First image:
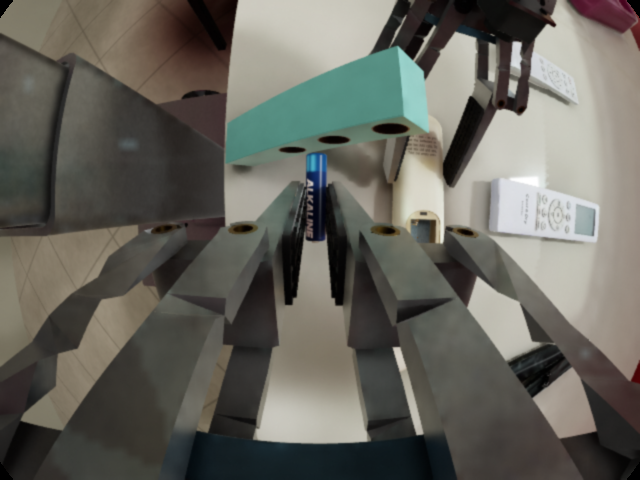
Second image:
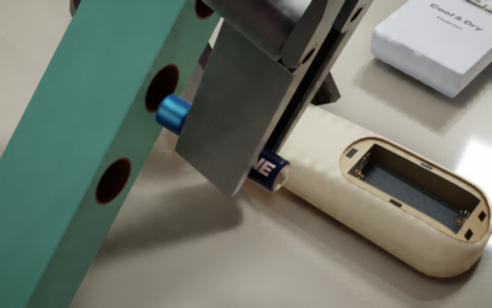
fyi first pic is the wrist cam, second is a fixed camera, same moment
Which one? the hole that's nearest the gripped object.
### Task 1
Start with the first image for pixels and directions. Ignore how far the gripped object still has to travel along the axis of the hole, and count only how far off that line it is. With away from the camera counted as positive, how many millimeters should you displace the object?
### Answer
3.1 mm
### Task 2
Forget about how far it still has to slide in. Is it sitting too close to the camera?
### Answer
Yes
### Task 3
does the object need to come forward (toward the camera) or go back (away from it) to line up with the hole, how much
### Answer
back, 3.1 mm
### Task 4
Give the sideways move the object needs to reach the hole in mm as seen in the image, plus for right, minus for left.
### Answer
+8.8 mm
